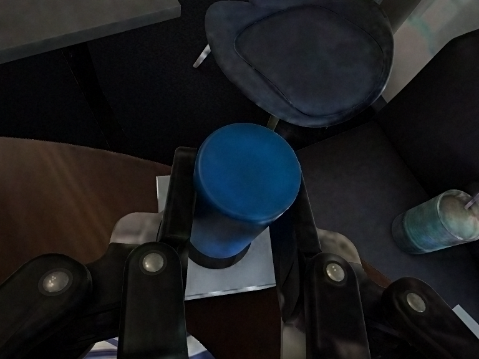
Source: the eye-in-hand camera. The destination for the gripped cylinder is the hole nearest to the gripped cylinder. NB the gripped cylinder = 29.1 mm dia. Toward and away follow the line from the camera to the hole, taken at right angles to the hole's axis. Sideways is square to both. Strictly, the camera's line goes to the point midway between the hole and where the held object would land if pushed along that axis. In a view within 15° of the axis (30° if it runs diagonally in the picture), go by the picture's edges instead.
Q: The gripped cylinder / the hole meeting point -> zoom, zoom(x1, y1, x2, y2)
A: zoom(160, 150, 340, 330)
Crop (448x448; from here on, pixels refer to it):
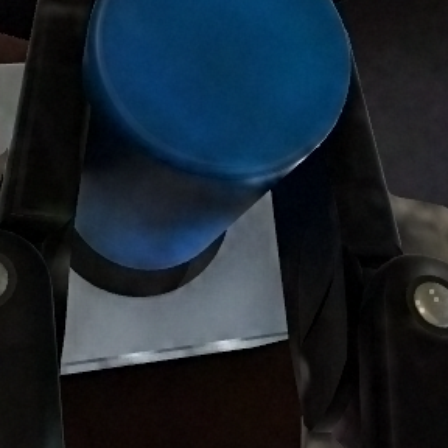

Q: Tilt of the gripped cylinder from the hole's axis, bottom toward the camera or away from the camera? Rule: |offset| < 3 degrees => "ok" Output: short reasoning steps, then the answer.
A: Bottom at (147, 185)
50 mm back along its center line: (205, 78)
If it were straight, that would be at (207, 83)
The difference has a component of 3.5 px away from the camera
At about 7.76 px/mm, that's 3.5 / 7.76 = 0.5 mm
Its top leans asin(0.5 / 50) = 1° that way, so its bottom points toward the camera
Answer: ok

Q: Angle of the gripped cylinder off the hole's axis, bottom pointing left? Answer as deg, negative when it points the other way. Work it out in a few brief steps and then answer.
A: Bottom at (147, 185)
50 mm back along its center line: (205, 78)
If it were straight, that would be at (207, 83)
The difference has a component of 3.8 px left
At about 8.5 px/mm, that's 3.8 / 8.5 = 0.4 mm
Its top leans asin(0.4 / 50) = 0° that way
Answer: 0

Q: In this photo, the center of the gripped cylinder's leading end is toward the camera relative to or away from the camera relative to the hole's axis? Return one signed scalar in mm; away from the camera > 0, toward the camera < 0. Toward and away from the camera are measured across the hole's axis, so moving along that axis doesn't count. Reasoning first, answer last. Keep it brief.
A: Bottom at (147, 185), hole at (139, 201)
Gap along the axis ≈ 2.7 mm
Pushed straight in, it lands at (145, 189)
Its miss has a component of 14.0 px away from the camera
Scale that way ≈ 5.6 px/mm
Offset = 14.0 / 5.6 = 2.5 mm
Answer: 2.5

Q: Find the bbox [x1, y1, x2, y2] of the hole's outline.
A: [44, 113, 229, 296]

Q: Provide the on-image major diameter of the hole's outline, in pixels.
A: 186 px

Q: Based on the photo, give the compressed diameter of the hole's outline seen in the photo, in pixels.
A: 181 px

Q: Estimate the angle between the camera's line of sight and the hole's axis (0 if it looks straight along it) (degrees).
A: 15 degrees
